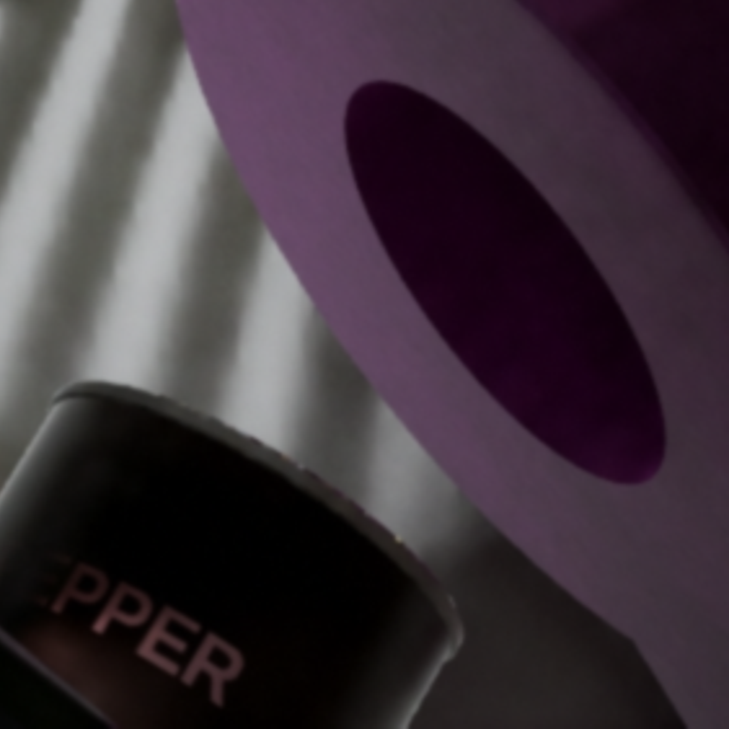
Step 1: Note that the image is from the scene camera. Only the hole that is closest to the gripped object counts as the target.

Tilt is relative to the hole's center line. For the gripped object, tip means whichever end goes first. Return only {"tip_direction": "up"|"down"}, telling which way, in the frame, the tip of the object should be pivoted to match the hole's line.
{"tip_direction": "down"}
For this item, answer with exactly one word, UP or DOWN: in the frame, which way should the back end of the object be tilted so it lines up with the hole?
UP
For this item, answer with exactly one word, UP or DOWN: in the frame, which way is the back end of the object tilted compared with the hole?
DOWN
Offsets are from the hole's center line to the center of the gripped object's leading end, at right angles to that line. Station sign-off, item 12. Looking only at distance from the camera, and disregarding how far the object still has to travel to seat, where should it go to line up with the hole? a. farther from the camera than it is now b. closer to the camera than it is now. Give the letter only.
b
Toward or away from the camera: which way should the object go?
Toward the camera
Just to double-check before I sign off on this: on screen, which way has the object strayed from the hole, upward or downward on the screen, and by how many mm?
Downward, 3.3 mm
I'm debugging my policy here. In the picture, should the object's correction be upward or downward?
Upward
